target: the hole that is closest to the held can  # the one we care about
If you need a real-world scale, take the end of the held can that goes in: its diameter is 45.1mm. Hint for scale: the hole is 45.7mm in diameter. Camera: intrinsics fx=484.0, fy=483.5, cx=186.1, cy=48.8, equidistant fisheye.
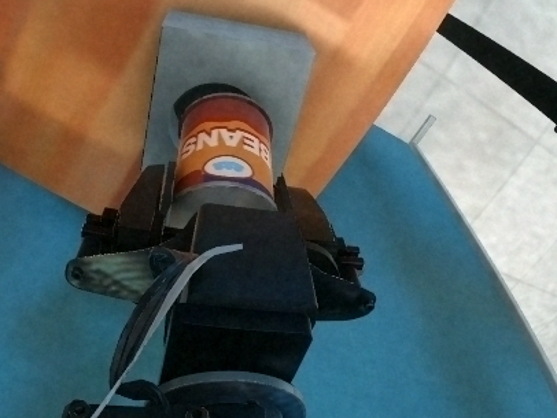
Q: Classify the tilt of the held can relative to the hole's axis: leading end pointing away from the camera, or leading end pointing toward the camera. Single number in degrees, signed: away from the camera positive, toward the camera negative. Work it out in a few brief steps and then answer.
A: If it were straight, the held can would be seen about 28° from end-on
It's seen about 39° from end-on
Its tail end leans 39 - 28 = 11° away from the camera, so its leading end points toward the camera
Answer: -11
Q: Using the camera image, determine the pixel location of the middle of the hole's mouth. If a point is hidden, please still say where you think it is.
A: (214, 126)
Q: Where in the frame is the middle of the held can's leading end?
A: (225, 131)
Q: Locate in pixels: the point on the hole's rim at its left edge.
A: (168, 124)
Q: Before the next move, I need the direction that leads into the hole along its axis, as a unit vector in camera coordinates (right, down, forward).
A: [0.08, -0.31, 0.95]
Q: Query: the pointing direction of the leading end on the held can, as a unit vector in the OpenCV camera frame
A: [0.09, -0.50, 0.86]
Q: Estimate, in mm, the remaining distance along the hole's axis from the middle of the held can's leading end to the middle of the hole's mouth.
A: 4.9 mm
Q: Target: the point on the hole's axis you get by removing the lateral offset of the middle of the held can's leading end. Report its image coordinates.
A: (214, 130)
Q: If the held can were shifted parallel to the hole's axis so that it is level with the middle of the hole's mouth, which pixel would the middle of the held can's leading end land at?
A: (225, 126)
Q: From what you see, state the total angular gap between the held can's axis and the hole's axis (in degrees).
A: 12°
